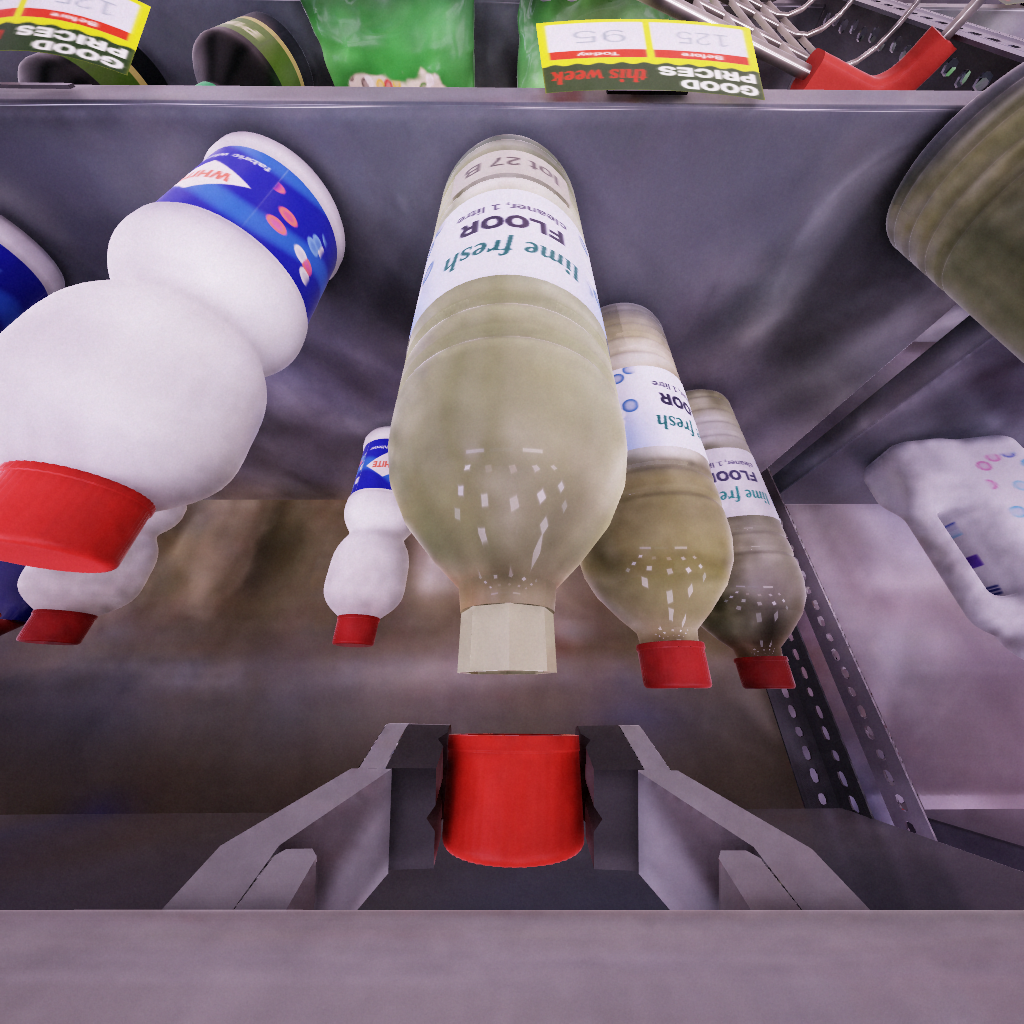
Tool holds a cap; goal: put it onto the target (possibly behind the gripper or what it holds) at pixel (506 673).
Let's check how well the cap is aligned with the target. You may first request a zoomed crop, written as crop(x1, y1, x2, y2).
crop(400, 630, 680, 910)
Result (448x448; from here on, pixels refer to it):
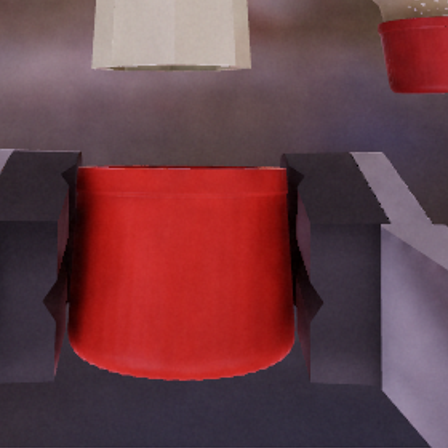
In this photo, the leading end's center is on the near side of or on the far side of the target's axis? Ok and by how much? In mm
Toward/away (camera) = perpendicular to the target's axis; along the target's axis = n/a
Unclear from this view: somewhere between 4.0 mm to the near side and 18.0 mm to the far side. A closer look or another angle would help.
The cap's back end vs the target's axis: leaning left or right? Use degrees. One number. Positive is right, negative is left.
0
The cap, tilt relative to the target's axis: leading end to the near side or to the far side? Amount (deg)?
Far side, 5°
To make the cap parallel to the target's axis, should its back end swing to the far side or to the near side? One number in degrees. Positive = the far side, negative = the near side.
5
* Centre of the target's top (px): (170, 68)
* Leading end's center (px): (181, 167)
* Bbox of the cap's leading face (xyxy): [75, 165, 287, 169]
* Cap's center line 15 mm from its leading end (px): (181, 303)
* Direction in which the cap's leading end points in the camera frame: [0.01, -0.84, 0.55]
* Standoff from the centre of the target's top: 13.1 mm
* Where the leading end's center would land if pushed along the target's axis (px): (181, 68)
